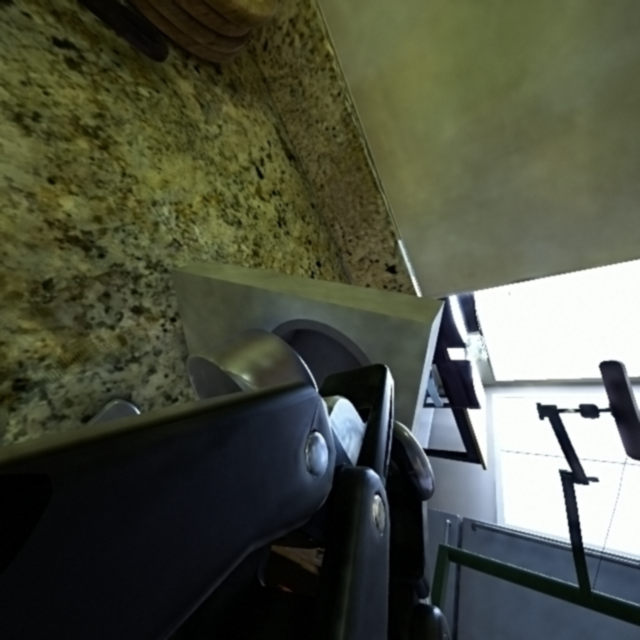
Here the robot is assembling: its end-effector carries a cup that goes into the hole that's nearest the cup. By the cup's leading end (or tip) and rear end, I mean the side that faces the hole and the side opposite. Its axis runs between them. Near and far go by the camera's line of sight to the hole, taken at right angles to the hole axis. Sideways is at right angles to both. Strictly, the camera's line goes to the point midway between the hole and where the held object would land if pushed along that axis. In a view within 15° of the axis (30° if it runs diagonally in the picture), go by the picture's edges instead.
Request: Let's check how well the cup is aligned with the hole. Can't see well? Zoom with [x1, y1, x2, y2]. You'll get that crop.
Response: [150, 270, 390, 510]
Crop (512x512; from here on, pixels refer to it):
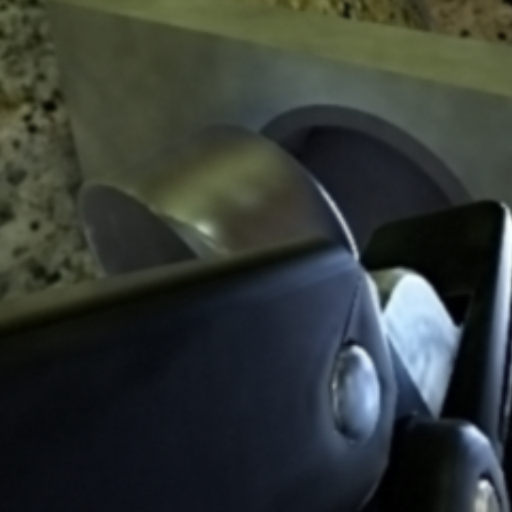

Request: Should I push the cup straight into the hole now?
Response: Not yet. Swing the cup's rear end 10° to the near side, pivoting on its leading end. Shift the cup 19.6 mm toward the bottom of the picture and 13.5 mm to the near side. Then slide it straight in.
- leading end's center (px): [271, 223]
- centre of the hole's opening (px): [354, 247]
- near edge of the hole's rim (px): [436, 182]
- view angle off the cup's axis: 62°
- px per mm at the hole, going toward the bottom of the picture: 3.8
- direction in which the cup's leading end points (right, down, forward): [0.59, -0.45, 0.67]
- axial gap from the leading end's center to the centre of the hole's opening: 5.6 mm
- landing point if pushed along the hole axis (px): [284, 214]
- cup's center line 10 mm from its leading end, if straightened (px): [247, 242]
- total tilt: 10°
